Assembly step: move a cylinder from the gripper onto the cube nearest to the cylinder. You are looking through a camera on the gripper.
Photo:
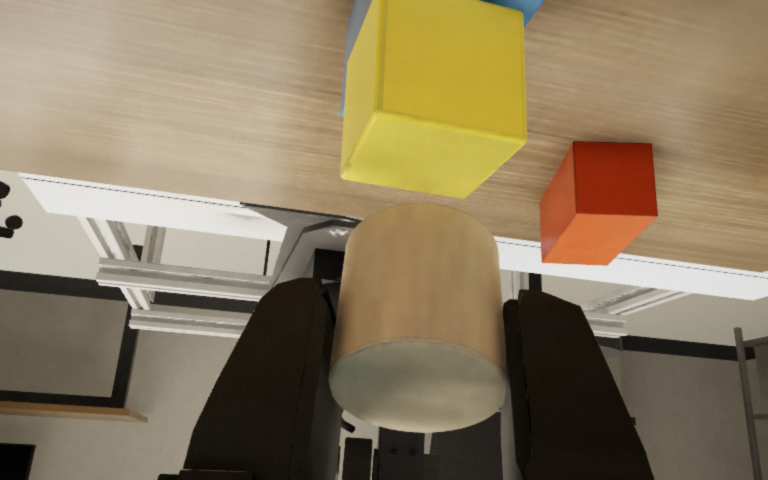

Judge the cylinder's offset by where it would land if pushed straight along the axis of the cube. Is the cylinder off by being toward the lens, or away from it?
Away from the lens, 6.6 mm.
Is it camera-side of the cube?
No.
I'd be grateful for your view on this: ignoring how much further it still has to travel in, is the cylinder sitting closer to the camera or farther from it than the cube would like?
farther
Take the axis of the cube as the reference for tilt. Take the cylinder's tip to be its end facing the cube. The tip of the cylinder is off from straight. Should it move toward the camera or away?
toward
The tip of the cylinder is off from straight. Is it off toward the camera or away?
away
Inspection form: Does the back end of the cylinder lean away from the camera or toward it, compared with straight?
The back end leans 24° toward the camera.
